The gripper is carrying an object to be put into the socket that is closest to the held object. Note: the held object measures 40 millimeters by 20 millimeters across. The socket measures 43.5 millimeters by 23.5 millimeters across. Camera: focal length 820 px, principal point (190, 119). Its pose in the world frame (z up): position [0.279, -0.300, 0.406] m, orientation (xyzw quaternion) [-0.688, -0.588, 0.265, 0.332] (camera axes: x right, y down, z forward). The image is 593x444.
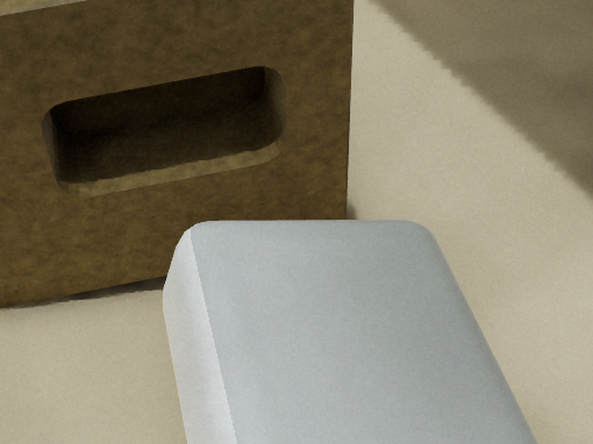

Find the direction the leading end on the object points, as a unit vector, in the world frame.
[-1.00, -0.01, 0.06]

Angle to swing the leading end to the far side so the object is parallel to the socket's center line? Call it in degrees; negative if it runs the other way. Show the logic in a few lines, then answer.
Leading end at (292, 249)
20 mm back along its center line: (331, 368)
If it were straight, that would be at (331, 363)
The difference has a component of 5.1 px to the far side
At about 4.03 px/mm, that's 5.1 / 4.03 = 1.3 mm
Its back end leans asin(1.3 / 20) = 4° that way, so its leading end points to the near side
Answer: 4

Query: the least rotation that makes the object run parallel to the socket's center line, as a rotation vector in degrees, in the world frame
[0, -4, -1]

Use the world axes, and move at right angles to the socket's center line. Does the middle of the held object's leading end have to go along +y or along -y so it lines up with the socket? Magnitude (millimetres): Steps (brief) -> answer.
Move right ≈ -14.3 mm, along [0.00, 0.97, 0.25]
Move to the far side ≈ -0.9 mm, along [0.00, 0.25, -0.97]
y: -14.3 × 0.97 + -0.9 × 0.25 = -14.1 mm
Answer: 14.1 mm -y

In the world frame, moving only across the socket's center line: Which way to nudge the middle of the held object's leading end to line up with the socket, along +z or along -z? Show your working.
Move right ≈ -14.3 mm, along [0.00, 0.97, 0.25]
Move to the far side ≈ -0.9 mm, along [0.00, 0.25, -0.97]
z: -14.3 × 0.25 + -0.9 × -0.97 = -2.7 mm
Answer: -z

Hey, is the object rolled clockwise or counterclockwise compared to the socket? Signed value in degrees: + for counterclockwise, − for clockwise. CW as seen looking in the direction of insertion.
-17

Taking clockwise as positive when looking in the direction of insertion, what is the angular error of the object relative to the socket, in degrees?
17°

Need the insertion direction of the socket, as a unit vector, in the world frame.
[-1.00, 0.00, 0.00]

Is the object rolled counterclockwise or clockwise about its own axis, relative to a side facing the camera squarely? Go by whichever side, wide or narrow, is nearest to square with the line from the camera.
Clockwise

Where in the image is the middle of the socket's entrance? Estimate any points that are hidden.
(168, 134)

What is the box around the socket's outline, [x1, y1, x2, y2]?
[34, 60, 287, 202]

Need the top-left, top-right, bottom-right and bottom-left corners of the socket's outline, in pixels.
(34, 107), (284, 60), (287, 158), (62, 202)

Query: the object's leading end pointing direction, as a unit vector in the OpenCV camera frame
[-0.18, -0.68, 0.71]

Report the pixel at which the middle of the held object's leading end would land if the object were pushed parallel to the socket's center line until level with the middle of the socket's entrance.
(246, 116)

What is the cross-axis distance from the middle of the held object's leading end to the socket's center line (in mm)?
14.3
